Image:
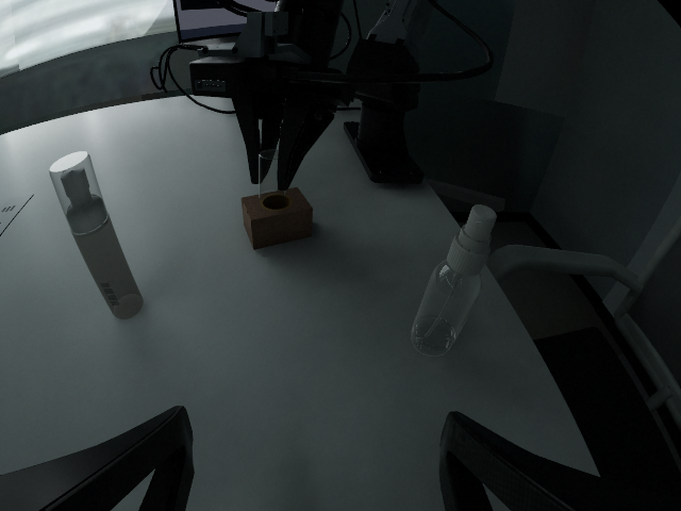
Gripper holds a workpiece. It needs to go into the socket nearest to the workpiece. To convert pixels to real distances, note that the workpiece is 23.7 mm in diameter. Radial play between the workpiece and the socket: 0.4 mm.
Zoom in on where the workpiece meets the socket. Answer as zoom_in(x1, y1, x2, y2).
zoom_in(220, 130, 330, 240)
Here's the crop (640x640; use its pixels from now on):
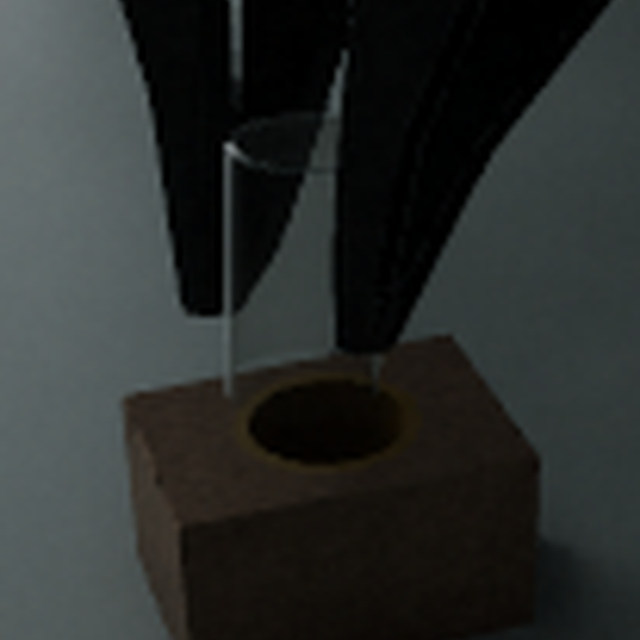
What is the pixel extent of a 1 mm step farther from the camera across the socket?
3.4
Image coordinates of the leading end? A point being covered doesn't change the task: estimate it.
(303, 384)
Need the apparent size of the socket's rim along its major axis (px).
158 px
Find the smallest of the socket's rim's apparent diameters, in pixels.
83 px
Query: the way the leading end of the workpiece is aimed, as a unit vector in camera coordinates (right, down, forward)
[-0.10, 0.79, 0.61]
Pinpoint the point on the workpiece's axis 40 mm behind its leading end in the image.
(304, 143)
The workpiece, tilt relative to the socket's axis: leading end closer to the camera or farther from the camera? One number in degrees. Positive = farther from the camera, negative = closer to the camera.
-3
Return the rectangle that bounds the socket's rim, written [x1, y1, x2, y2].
[248, 380, 405, 464]
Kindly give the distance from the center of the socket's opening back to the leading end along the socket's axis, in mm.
4 mm
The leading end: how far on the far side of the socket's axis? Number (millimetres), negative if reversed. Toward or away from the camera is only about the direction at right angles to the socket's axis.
+4
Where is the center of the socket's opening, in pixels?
(327, 421)
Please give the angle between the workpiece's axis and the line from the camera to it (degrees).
62°
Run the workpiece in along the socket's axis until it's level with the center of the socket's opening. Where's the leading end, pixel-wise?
(304, 409)
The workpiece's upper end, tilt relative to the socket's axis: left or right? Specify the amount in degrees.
right, 2°
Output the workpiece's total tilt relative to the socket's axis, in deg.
4°
